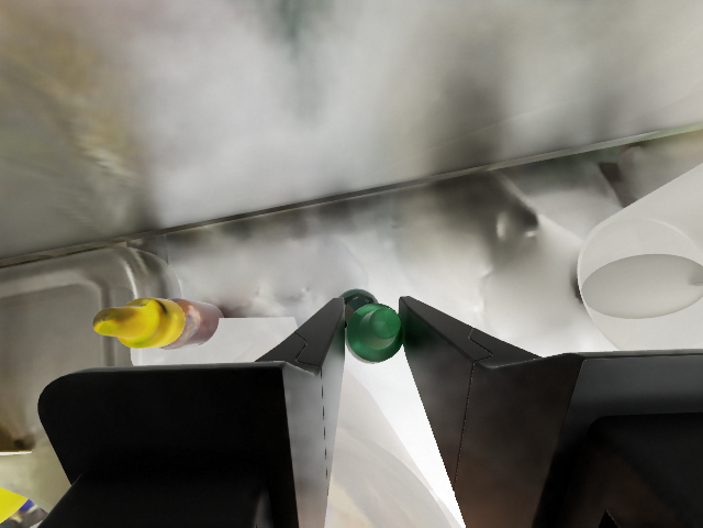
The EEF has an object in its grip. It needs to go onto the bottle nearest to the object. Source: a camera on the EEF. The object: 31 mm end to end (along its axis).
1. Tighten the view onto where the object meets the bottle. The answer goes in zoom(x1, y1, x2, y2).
zoom(300, 250, 440, 390)
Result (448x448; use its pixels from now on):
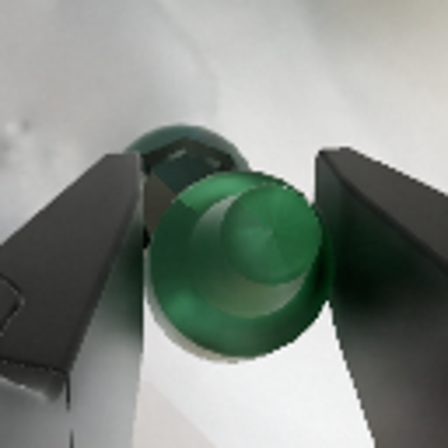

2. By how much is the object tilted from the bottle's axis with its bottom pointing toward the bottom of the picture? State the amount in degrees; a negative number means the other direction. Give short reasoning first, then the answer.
Bottom at (227, 274)
30 mm back along its center line: (255, 228)
If it were straight, that would be at (249, 295)
The difference has a component of 66.1 px toward the top of the picture
At about 11.7 px/mm, that's 66.1 / 11.7 = 5.6 mm
Its rear end leans asin(5.6 / 30) = 11° that way, so its bottom points toward the bottom of the picture
So: +11

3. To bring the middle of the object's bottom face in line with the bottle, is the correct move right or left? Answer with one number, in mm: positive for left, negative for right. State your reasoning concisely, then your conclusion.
Bottom at (227, 274), bottle at (185, 200)
Gap along the axis ≈ 5.1 mm
Pushed straight on, it lands at (225, 272)
Its miss has a component of 39.0 px right
Scale that way ≈ 8.0 px/mm
Offset = 39.0 / 8.0 = 4.9 mm
So: +4.9

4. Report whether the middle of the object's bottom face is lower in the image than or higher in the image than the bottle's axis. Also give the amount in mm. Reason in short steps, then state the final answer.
Bottom at (227, 274), bottle at (185, 200)
Gap along the axis ≈ 5.1 mm
Pushed straight on, it lands at (225, 272)
Its miss has a component of 72.2 px toward the bottom of the picture
Scale that way ≈ 8.16 px/mm
Offset = 72.2 / 8.16 = 8.8 mm
So: 8.8 mm lower

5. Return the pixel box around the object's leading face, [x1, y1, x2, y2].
[142, 190, 312, 364]

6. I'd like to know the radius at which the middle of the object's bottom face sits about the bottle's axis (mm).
10.1
